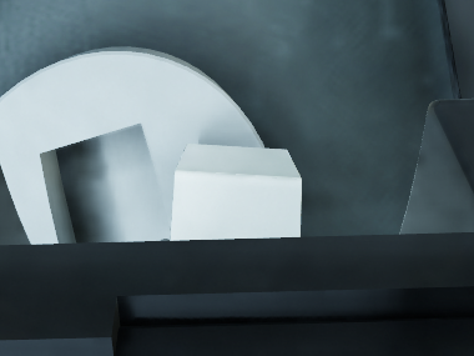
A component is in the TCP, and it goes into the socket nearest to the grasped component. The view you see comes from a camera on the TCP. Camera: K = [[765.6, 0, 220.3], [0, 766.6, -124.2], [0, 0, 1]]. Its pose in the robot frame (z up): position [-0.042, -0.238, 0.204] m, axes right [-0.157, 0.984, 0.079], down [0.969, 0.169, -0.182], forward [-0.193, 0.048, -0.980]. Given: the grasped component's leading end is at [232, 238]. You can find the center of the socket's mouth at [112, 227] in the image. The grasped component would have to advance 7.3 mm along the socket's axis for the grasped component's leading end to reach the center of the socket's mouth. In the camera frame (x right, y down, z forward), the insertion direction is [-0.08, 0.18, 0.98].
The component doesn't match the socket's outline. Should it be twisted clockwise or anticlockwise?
anticlockwise

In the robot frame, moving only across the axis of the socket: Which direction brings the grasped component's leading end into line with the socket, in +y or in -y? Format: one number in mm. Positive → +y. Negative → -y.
-24.9

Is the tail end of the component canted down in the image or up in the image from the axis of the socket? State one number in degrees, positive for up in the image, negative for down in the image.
1.9

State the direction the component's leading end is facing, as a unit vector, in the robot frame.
[0.02, 0.10, -1.00]

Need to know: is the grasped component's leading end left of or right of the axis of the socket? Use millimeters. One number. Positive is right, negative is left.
25.1

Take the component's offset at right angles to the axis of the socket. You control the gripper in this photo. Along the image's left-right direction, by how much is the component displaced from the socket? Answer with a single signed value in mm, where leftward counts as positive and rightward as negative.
-25.1 mm

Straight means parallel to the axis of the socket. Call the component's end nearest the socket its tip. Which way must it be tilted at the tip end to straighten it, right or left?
left

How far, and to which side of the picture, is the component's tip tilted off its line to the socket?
5.3° to the right

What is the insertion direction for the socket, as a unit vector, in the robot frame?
[0.00, 0.00, -1.00]
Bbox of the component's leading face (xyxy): [175, 142, 286, 339]
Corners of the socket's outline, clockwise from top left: [37, 154], [142, 122], [188, 301], [80, 337]
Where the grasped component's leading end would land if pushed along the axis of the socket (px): [229, 228]
